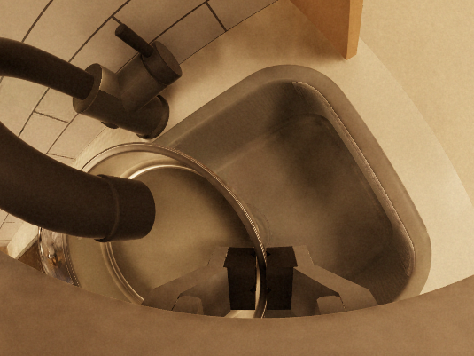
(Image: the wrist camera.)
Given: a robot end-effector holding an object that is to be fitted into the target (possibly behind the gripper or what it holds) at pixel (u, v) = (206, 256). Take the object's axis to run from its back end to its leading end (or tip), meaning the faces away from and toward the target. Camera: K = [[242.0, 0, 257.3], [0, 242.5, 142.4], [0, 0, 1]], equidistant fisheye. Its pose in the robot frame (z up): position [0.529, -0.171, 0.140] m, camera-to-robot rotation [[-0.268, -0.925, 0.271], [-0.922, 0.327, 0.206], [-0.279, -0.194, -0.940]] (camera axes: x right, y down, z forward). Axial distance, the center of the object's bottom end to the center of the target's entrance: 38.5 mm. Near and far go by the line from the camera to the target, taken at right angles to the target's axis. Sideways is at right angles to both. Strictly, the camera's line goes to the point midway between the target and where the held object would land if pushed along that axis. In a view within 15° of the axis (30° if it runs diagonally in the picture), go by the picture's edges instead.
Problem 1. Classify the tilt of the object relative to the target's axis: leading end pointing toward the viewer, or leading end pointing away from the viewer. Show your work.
If it were straight, the object would be seen about 38° from end-on
It's seen about 32° from end-on
Its back end leans 38 - 32 = 6° toward the viewer, so its leading end points away from the viewer
Answer: Away
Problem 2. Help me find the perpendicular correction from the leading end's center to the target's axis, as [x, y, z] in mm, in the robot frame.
[-12.0, 5.8, 0.0]
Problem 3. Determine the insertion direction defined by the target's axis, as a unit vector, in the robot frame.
[0.00, 0.00, -1.00]
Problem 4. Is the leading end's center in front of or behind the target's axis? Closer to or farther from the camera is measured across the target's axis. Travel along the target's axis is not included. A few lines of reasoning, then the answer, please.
Leading end at (172, 248), target at (206, 256)
Gap along the axis ≈ 38.5 mm
Pushed straight in, it lands at (209, 237)
Its miss has a component of 10.6 px toward the viewer
Scale that way ≈ 1.36 px/mm
Offset = 10.6 / 1.36 = 7.8 mm
Answer: In front
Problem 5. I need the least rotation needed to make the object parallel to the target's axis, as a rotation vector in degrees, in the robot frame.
[-9, 8, 0]
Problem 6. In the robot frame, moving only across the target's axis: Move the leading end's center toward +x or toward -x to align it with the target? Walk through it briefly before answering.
Move toward the bottom of the picture ≈ 10.8 mm, along [-0.98, -0.18, 0.00]
Move away from the viewer ≈ 7.8 mm, along [-0.18, 0.98, 0.00]
x: 10.8 × -0.98 + 7.8 × -0.18 = -12.0 mm
Answer: -x
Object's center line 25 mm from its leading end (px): (146, 266)
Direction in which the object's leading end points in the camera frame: [0.10, 0.11, 0.99]
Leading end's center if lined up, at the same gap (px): (170, 273)
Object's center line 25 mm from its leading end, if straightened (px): (137, 258)
